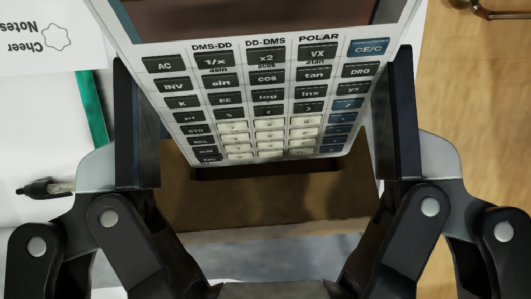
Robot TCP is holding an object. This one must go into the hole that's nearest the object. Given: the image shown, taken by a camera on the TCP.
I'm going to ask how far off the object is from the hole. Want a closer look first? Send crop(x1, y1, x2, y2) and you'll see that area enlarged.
crop(140, 0, 400, 260)
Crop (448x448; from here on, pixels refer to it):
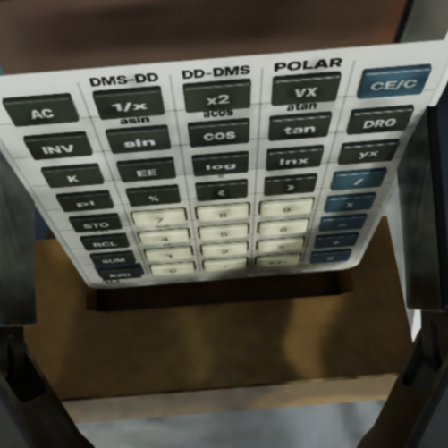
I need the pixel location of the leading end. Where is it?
(222, 260)
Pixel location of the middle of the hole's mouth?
(218, 277)
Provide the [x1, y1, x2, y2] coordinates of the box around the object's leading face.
[94, 231, 352, 290]
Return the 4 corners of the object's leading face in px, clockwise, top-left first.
(94, 252), (346, 231), (352, 269), (94, 290)
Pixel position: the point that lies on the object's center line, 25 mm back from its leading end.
(219, 223)
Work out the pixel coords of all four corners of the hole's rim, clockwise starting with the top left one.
(86, 261), (345, 243), (354, 293), (86, 313)
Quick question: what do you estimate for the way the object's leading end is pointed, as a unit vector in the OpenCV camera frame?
[0.03, 0.35, 0.94]
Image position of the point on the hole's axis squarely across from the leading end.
(219, 259)
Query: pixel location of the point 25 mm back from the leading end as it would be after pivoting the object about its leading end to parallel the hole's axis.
(222, 216)
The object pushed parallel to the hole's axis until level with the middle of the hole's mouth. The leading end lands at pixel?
(221, 278)
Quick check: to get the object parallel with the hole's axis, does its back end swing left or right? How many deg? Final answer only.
1.6° right
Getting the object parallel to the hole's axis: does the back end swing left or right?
Right
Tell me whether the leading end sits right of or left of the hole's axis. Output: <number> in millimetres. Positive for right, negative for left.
+1
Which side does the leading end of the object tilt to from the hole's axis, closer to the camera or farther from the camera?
Farther
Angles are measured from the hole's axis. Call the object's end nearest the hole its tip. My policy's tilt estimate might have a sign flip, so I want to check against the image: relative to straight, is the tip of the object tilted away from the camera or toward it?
The tip is tilted away from the camera.
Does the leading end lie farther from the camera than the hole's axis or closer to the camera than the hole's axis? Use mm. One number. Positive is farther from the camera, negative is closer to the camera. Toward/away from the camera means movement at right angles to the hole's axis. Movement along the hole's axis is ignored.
0
